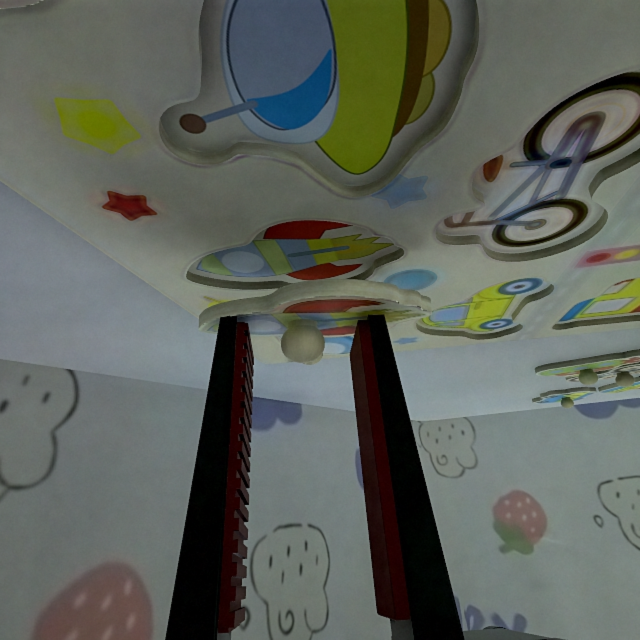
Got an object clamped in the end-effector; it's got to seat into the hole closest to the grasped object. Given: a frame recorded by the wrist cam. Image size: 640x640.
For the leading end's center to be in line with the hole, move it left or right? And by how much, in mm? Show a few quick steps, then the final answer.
Leading end at [312, 307], hole at [292, 264]
Gap along the axis ≈ 16.8 mm
Pushed straight in, it lands at [310, 257]
Its miss has a component of 17.3 px right
Scale that way ≈ 3.13 px/mm
Offset = 17.3 / 3.13 = 5.5 mm
Answer: left, 5.5 mm

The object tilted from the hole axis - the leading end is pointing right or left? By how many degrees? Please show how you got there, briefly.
Leading end at [312, 307]
10 mm back along its center line: [313, 339]
If it were straight, that would be at [313, 338]
The difference has a component of 0.3 px left
At about 3.4 px/mm, that's 0.3 / 3.4 = 0.1 mm
Its back end leans asin(0.1 / 10) = 1° that way, so its leading end points right
Answer: right, 1°

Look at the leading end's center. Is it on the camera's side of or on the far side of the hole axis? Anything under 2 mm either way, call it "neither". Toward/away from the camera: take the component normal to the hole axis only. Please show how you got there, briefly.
Leading end at [312, 307], hole at [292, 264]
Gap along the axis ≈ 16.8 mm
Pushed straight in, it lands at [310, 257]
Its miss has a component of 6.1 px towards the camera
Scale that way ≈ 1.49 px/mm
Offset = 6.1 / 1.49 = 4.1 mm
Answer: camera's side

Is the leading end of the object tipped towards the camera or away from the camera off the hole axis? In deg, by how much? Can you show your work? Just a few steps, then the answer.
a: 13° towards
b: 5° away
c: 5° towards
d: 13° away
Leading end at [312, 307]
10 mm back along its center line: [313, 339]
If it were straight, that would be at [313, 338]
The difference has a component of 0.9 px away from the camera
At about 1.01 px/mm, that's 0.9 / 1.01 = 0.9 mm
Its back end leans asin(0.9 / 10) = 5° that way, so its leading end points towards the camera
Answer: c
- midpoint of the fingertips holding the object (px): [303, 343]
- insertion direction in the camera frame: [-0.05, -0.94, 0.34]
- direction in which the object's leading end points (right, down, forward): [-0.03, -0.97, 0.26]
